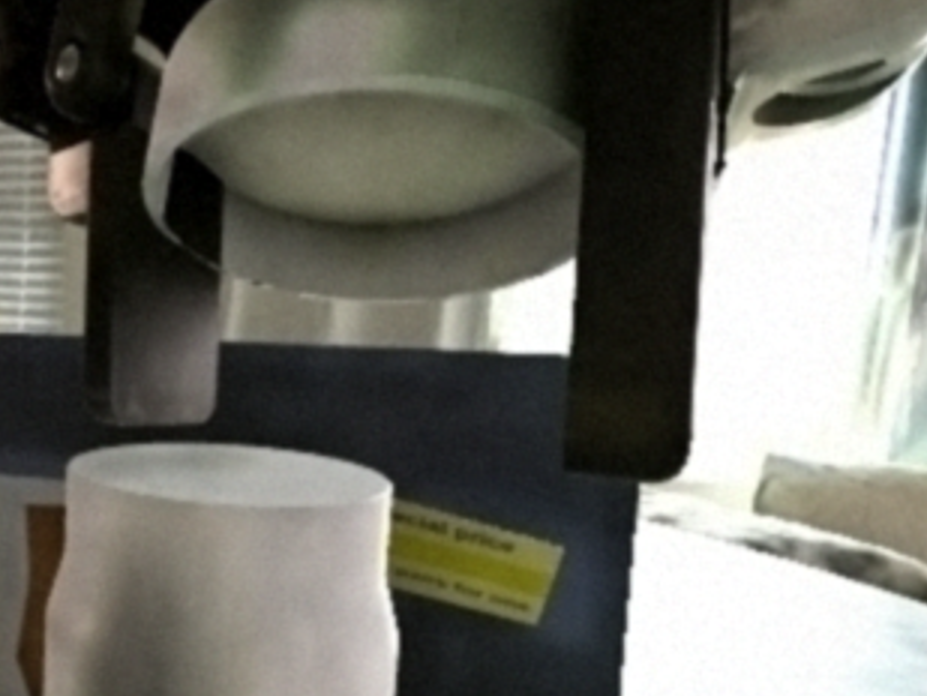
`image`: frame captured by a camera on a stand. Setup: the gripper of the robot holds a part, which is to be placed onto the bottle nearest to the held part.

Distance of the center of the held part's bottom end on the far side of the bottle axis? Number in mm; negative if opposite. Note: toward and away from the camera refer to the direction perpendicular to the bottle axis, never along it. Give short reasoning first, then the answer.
Lower end at (352, 229), bottle at (226, 466)
Gap along the axis ≈ 30.5 mm
Pushed straight on, it lands at (334, 488)
Its miss has a component of 13.2 px closer to the camera
Scale that way ≈ 1.49 px/mm
Offset = 13.2 / 1.49 = 8.9 mm
=> -8.9
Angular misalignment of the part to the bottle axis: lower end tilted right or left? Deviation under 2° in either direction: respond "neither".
left
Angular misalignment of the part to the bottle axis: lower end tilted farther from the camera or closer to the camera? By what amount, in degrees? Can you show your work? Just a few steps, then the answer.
If it were straight, the part would be seen about 103° from end-on
It's seen about 116° from end-on
Its upper end leans 116 - 103 = 13° farther from the camera, so its lower end points closer to the camera
=> 13° closer
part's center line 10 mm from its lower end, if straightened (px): (359, 140)
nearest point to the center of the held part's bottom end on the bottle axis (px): (238, 243)
